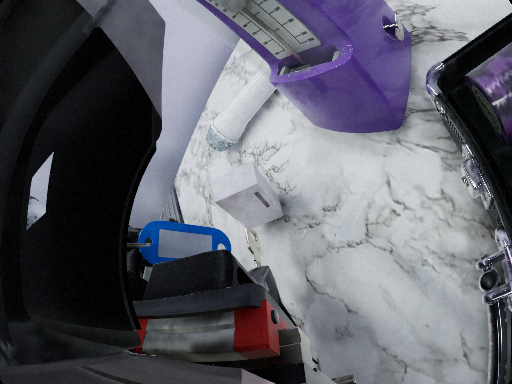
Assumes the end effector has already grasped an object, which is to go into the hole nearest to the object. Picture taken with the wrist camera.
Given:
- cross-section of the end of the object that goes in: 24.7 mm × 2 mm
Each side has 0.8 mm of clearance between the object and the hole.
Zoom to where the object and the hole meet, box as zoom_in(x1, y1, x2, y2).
zoom_in(200, 180, 310, 290)
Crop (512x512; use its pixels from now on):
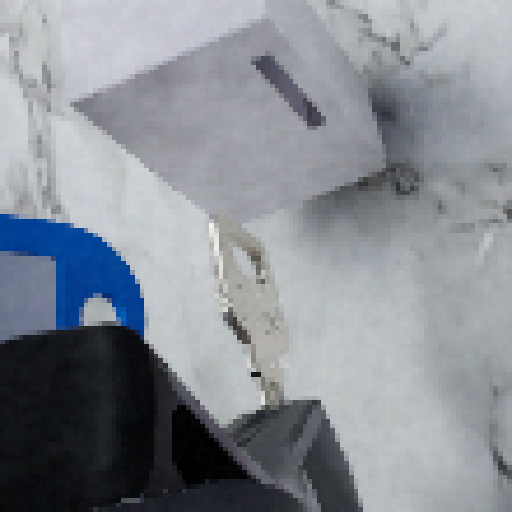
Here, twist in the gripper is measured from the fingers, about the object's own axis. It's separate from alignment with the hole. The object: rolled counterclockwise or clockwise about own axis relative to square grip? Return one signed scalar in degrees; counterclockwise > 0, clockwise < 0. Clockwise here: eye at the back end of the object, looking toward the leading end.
1.4
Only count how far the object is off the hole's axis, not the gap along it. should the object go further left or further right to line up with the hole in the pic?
further right
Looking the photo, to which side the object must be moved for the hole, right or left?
Right
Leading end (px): [236, 226]
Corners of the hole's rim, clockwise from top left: [250, 60], [269, 52], [328, 122], [310, 129]
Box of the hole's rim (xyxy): [250, 52, 328, 129]
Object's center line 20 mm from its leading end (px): [260, 342]
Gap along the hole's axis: 2.3 cm
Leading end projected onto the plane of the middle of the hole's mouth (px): [214, 113]
